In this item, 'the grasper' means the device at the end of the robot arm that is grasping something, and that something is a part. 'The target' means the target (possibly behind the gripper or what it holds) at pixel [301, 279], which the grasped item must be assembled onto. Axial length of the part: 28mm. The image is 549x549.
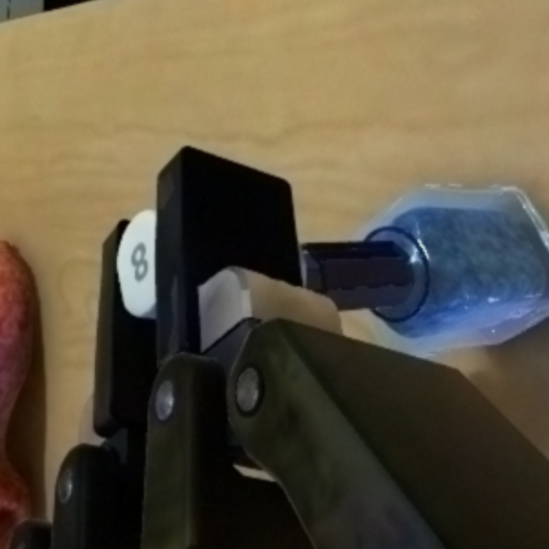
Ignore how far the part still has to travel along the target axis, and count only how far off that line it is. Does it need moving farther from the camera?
Yes.
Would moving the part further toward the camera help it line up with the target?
No
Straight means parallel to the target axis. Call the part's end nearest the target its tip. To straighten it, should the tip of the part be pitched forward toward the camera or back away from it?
The tip should be pitched back away from the camera.
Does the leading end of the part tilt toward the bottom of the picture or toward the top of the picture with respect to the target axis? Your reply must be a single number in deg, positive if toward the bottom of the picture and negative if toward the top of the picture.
+7
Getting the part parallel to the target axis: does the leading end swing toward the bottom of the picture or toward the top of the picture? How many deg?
up, 7°
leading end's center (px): (274, 276)
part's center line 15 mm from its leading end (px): (204, 268)
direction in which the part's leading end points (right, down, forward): [0.85, 0.18, 0.50]
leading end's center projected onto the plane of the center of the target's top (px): (306, 274)
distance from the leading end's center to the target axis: 1.8 mm
